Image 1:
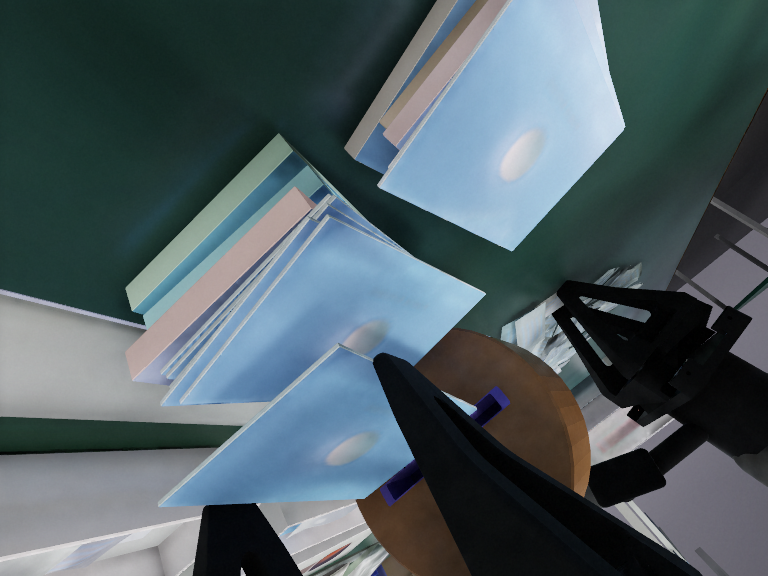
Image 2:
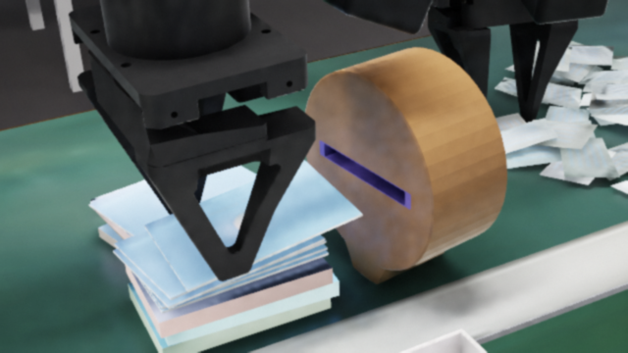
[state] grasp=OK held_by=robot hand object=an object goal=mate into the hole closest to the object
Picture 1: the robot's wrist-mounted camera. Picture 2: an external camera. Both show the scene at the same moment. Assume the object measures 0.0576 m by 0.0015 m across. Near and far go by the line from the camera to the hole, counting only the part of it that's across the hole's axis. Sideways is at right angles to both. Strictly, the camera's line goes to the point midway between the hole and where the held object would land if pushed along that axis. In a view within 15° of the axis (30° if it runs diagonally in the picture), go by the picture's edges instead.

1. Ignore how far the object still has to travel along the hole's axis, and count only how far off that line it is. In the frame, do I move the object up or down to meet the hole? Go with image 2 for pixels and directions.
up
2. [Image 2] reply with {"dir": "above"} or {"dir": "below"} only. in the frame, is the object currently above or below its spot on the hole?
{"dir": "below"}
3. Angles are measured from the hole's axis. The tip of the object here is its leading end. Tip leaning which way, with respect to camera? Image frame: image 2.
Toward the camera.
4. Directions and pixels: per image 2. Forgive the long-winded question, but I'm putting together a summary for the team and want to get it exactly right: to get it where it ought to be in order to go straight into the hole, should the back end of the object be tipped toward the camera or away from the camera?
Toward
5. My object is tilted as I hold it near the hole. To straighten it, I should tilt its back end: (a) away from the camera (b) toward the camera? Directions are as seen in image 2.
b
